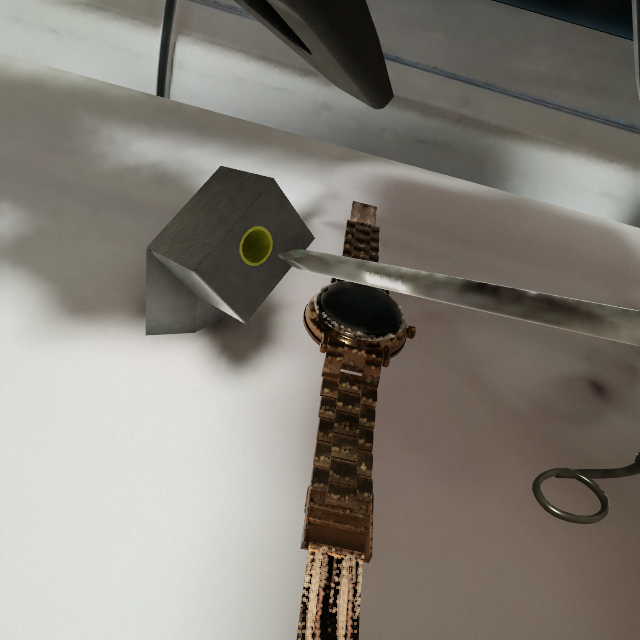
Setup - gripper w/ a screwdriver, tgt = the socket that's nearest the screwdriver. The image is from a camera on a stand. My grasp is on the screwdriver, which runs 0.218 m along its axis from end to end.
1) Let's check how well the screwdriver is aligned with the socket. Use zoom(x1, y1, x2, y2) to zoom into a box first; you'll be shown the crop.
zoom(210, 200, 340, 330)
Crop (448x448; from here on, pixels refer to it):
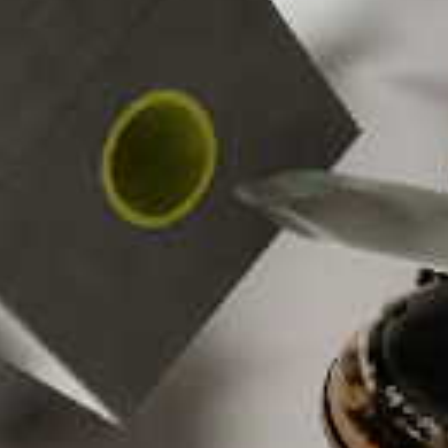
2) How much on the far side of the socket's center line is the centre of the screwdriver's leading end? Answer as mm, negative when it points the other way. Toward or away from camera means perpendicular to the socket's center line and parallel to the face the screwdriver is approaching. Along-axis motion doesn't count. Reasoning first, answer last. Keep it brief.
Leading end at (238, 189), socket at (160, 159)
Gap along the axis ≈ 10.6 mm
Pushed straight in, it lands at (160, 159)
Its miss has a component of 0.1 px away from the camera
Scale that way ≈ 9.68 px/mm
Offset = 0.1 / 9.68 = 0.0 mm
=> 0.0
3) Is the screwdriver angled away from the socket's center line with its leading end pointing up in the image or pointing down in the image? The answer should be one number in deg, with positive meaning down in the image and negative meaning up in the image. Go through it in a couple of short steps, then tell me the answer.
Leading end at (238, 189)
10 mm back along its center line: (322, 206)
If it were straight, that would be at (320, 221)
The difference has a component of 14.7 px up in the image
At about 13.44 px/mm, that's 14.7 / 13.44 = 1.1 mm
Its tail end leans asin(1.1 / 10) = 6° that way, so its leading end points down in the image
=> 6
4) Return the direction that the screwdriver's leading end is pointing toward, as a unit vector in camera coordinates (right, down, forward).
[-0.68, -0.21, 0.70]
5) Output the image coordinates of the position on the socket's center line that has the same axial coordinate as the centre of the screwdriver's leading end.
(238, 190)
